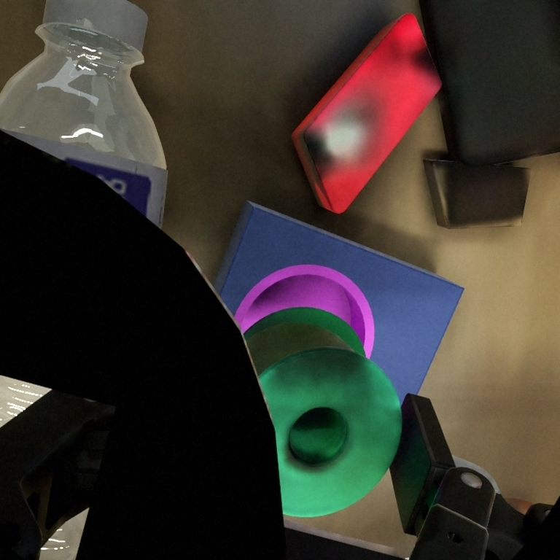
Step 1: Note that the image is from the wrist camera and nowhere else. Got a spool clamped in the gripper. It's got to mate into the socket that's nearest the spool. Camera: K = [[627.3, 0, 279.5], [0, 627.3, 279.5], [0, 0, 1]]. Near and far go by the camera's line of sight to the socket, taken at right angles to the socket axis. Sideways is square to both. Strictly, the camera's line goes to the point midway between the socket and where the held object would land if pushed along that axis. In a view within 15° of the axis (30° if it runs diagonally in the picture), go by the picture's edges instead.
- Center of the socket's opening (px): x=302, y=339
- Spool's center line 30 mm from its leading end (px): x=316, y=423

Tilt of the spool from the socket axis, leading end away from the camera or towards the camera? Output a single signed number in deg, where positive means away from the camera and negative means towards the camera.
-4.2

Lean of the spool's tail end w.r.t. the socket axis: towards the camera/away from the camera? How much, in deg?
Away, 4.2 degrees
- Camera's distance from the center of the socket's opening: 24.2 cm
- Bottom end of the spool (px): x=295, y=378
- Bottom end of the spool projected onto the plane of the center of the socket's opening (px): x=280, y=345
